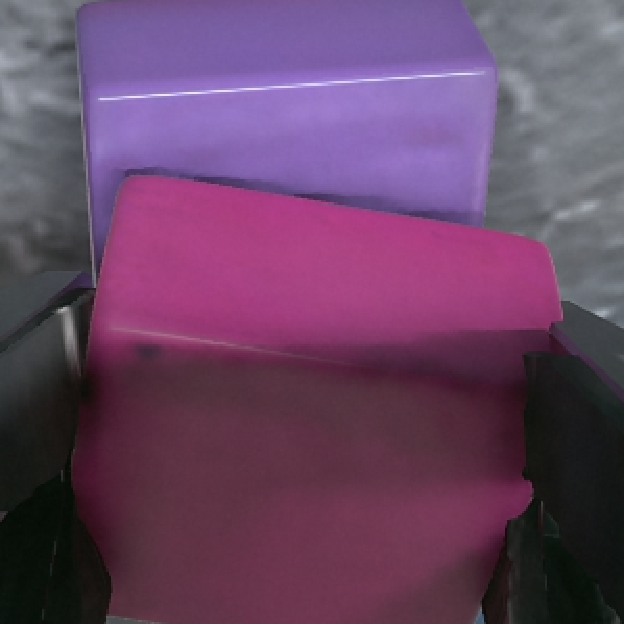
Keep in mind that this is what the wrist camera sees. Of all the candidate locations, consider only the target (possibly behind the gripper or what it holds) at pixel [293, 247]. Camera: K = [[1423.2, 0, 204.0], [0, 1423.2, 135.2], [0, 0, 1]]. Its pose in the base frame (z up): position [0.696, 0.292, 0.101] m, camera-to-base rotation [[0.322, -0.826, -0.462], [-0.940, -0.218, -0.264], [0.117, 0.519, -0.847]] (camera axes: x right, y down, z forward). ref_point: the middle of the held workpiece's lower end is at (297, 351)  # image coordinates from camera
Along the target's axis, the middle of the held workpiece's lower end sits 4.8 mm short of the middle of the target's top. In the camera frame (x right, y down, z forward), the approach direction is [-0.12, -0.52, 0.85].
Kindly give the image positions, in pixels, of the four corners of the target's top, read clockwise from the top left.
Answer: (80, 92), (506, 62), (472, 378), (103, 412)
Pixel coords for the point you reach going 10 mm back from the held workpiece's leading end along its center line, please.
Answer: (294, 455)
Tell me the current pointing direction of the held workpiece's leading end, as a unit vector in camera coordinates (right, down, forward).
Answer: [0.08, -0.60, 0.80]
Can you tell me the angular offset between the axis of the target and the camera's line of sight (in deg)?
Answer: 37
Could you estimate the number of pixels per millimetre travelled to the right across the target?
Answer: 13.2
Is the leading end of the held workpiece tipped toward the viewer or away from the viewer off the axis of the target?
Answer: toward
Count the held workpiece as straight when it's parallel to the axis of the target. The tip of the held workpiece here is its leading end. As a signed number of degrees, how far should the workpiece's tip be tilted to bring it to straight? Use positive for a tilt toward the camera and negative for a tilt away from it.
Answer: -3°
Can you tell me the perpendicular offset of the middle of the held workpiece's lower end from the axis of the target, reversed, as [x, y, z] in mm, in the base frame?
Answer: [5.9, 1.7, 0.0]
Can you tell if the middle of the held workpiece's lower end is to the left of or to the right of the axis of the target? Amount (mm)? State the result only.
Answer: 1.8 mm left
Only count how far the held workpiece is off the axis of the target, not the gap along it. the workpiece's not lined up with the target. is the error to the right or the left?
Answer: to the left
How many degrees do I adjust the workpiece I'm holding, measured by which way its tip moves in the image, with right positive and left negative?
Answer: -12°
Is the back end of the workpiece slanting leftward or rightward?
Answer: It slants leftward.
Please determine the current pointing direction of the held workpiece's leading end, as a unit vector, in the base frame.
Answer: [0.15, -0.15, -0.98]
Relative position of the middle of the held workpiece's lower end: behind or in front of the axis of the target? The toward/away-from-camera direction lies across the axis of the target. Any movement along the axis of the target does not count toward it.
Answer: behind
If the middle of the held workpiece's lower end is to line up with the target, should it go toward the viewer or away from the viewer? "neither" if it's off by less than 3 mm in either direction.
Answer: toward
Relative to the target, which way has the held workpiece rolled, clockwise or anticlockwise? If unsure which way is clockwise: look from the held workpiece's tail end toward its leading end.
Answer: clockwise
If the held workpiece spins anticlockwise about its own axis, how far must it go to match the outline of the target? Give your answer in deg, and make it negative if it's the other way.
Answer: 9
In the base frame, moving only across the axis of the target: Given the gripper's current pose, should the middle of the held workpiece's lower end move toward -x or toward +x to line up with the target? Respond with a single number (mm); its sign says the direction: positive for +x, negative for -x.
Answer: 5.9
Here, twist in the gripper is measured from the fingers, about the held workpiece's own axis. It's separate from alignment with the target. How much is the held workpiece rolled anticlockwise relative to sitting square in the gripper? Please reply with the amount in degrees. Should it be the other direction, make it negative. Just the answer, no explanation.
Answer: -11
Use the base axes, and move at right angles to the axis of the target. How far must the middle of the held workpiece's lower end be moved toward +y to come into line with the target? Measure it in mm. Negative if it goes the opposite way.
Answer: 1.7
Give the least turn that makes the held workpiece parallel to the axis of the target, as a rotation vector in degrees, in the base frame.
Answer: [9, 9, 0]
